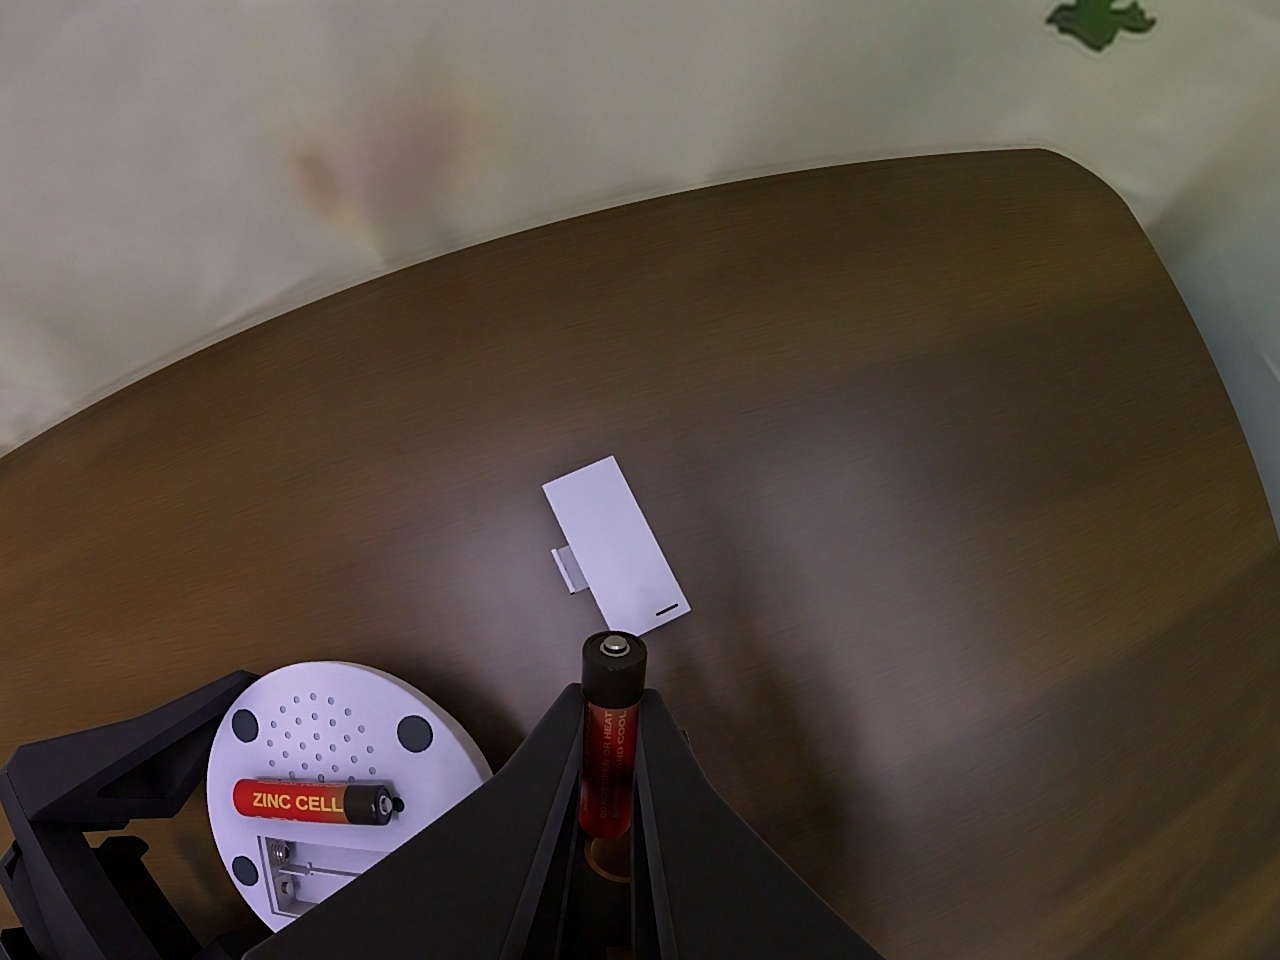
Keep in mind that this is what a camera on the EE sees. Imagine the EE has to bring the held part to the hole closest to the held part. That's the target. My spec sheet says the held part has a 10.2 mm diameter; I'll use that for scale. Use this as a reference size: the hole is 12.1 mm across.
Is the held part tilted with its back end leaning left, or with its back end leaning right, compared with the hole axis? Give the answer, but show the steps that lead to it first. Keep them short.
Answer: Leading end at (605, 820)
30 mm back along its center line: (611, 710)
If it were straight, that would be at (629, 709)
The difference has a component of 17.5 px left
At about 5.99 px/mm, that's 17.5 / 5.99 = 2.9 mm
Its back end leans asin(2.9 / 30) = 6° that way, so its leading end points right
=> left
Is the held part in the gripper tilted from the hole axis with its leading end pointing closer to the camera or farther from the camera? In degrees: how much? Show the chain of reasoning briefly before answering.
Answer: If it were straight, the held part would be seen about 40° from end-on
It's seen about 39° from end-on
Its back end leans 40 - 39 = 1° closer to the camera, so its leading end points farther from the camera
=> 1° farther
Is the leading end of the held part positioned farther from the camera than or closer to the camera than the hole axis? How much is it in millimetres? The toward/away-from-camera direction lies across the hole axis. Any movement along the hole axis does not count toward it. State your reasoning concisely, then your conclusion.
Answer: Leading end at (605, 820), hole at (622, 852)
Gap along the axis ≈ 0.6 mm
Pushed straight in, it lands at (604, 822)
Its miss has a component of 24.7 px farther from the camera
Scale that way ≈ 3.86 px/mm
Offset = 24.7 / 3.86 = 6.4 mm
=> 6.4 mm farther
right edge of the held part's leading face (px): (630, 824)
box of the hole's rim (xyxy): [590, 828, 654, 877]
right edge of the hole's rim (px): (654, 858)
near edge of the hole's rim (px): (617, 876)
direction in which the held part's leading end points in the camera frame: [-0.07, 0.94, 0.35]
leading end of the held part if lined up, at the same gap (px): (623, 850)
